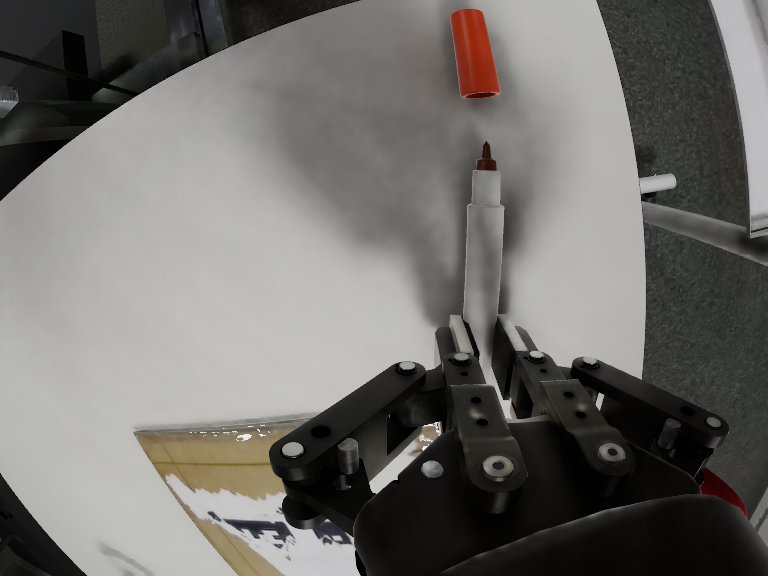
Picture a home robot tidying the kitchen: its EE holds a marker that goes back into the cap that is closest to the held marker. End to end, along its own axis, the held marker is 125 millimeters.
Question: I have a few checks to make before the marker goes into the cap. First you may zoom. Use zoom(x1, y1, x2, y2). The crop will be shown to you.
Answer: zoom(420, 40, 600, 220)
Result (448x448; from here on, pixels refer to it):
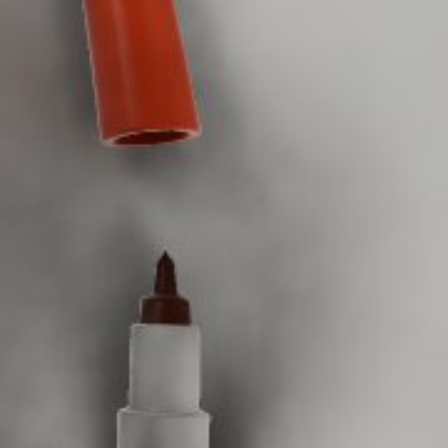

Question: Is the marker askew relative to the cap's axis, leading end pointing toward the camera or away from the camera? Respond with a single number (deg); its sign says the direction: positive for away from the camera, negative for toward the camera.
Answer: 2

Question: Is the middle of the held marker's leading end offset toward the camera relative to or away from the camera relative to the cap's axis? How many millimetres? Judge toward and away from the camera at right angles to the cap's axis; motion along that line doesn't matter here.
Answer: Can't tell exactly from this view: probably between 8.0 mm toward and 3.0 mm away. I'd look again from closer, or from another side.

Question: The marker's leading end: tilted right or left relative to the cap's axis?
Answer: Right

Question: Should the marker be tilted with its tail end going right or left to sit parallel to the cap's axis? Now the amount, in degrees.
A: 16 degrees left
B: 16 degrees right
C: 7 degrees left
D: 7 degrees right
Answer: D
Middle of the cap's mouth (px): (151, 138)
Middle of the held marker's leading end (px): (165, 250)
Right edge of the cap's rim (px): (188, 134)
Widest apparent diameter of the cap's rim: 74 px
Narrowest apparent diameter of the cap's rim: 12 px
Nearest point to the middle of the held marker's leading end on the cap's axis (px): (167, 251)
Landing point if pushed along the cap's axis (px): (149, 136)
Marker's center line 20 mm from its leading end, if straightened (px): (179, 373)
